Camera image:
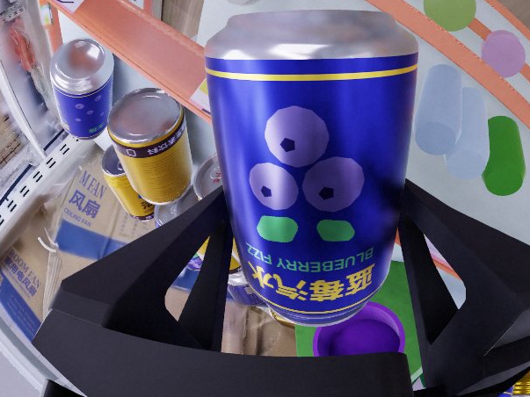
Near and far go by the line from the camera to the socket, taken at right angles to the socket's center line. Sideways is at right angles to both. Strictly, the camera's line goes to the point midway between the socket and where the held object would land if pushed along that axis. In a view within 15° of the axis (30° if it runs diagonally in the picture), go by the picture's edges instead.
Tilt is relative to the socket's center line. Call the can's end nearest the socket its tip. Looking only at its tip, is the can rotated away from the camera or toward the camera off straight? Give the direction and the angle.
Toward the camera, 4°

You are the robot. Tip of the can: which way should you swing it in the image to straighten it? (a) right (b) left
a

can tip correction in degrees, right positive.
18

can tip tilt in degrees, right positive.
-18
